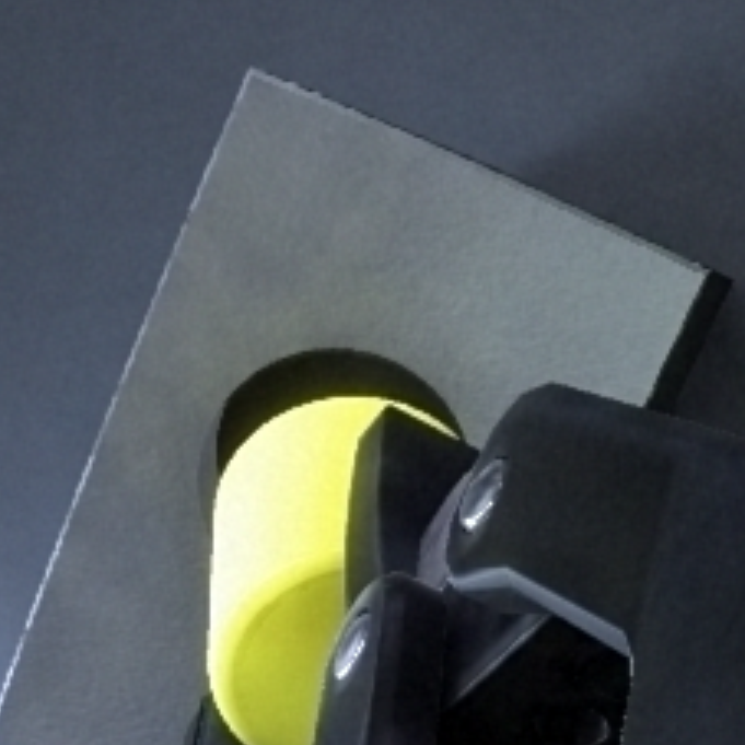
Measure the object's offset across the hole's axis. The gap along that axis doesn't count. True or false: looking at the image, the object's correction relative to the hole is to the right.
False

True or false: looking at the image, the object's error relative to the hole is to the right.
True

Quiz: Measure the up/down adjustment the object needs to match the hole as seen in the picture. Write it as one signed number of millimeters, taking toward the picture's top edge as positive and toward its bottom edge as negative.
+1.8 mm

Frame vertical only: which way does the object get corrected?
Toward the top

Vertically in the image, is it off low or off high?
Low

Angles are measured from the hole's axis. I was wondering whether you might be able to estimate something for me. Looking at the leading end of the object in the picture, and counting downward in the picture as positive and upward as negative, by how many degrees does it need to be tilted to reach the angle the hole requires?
+18°
